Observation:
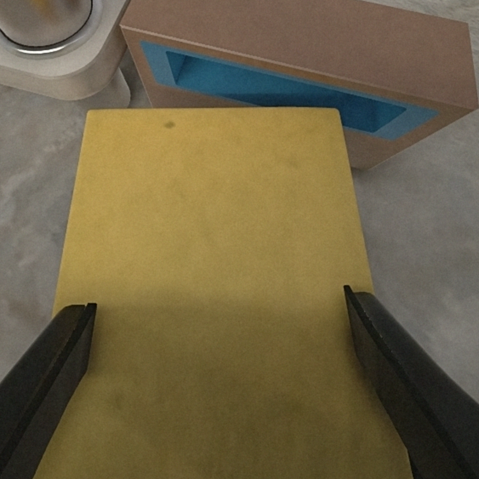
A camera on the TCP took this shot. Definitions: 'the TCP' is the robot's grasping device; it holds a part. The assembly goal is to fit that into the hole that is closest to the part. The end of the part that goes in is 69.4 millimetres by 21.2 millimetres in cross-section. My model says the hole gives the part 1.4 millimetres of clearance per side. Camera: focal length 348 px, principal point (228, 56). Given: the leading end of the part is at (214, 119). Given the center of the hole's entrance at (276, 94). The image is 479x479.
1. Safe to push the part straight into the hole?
Not yet. Swing the part's tail end 16° left, pivoting on its leading end. Move the part 16.9 mm right and 1.9 mm to the far side. Then guide it straight in.
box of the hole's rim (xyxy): [165, 50, 409, 133]
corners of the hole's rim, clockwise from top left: (165, 50), (409, 107), (374, 133), (173, 84)
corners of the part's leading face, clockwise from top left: (87, 107), (338, 104), (318, 129), (107, 132)
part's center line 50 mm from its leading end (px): (218, 329)
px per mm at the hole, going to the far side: 1.4
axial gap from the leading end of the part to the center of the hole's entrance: 13.8 mm
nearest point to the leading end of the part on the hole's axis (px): (269, 135)
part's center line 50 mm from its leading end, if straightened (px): (158, 321)
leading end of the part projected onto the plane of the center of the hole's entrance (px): (226, 79)
